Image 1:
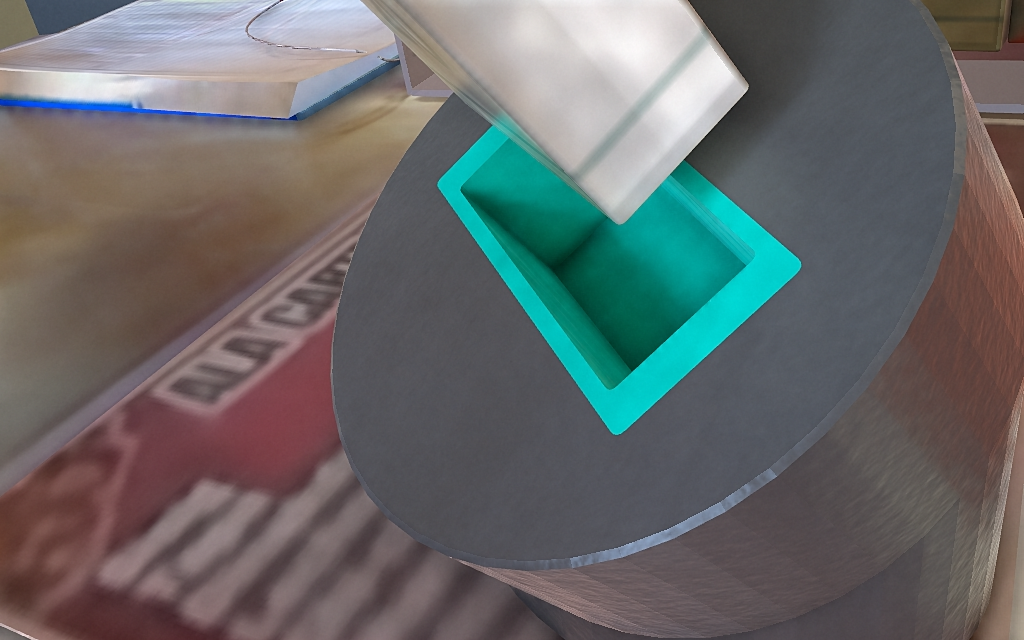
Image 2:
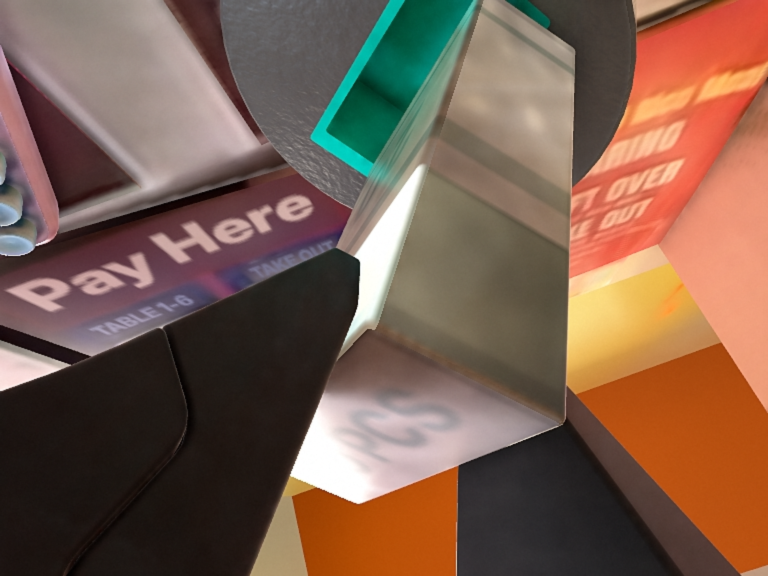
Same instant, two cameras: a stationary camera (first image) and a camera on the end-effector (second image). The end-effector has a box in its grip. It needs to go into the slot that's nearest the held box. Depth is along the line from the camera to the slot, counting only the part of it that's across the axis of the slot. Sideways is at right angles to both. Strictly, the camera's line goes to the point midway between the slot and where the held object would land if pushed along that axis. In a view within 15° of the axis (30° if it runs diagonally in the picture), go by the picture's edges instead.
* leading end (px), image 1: (585, 95)
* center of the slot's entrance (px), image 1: (584, 216)
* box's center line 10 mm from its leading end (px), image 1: (545, 50)
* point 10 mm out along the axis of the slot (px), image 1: (547, 179)
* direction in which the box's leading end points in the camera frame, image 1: [0.62, 0.50, 0.61]
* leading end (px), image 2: (458, 118)
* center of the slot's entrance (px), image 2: (409, 90)
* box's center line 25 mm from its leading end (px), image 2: (439, 180)
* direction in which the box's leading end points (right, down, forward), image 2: [0.25, -0.75, 0.62]
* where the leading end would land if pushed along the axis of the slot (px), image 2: (465, 96)
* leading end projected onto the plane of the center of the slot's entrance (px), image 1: (618, 133)
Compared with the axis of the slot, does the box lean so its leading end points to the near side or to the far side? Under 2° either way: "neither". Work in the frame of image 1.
near side
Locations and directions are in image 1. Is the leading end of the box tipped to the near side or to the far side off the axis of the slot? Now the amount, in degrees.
4° to the near side
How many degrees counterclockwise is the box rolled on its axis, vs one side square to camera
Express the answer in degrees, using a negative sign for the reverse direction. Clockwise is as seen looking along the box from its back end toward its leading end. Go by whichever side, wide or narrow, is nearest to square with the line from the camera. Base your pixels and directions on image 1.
+9
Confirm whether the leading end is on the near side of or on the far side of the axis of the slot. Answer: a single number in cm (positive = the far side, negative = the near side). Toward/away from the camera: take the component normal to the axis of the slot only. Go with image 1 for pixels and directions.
+0.86
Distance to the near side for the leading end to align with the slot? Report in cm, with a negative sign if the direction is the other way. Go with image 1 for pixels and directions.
+0.86
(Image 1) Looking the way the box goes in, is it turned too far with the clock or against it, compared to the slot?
Against it
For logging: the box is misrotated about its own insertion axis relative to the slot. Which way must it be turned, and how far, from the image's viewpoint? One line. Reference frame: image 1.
clockwise 5 degrees
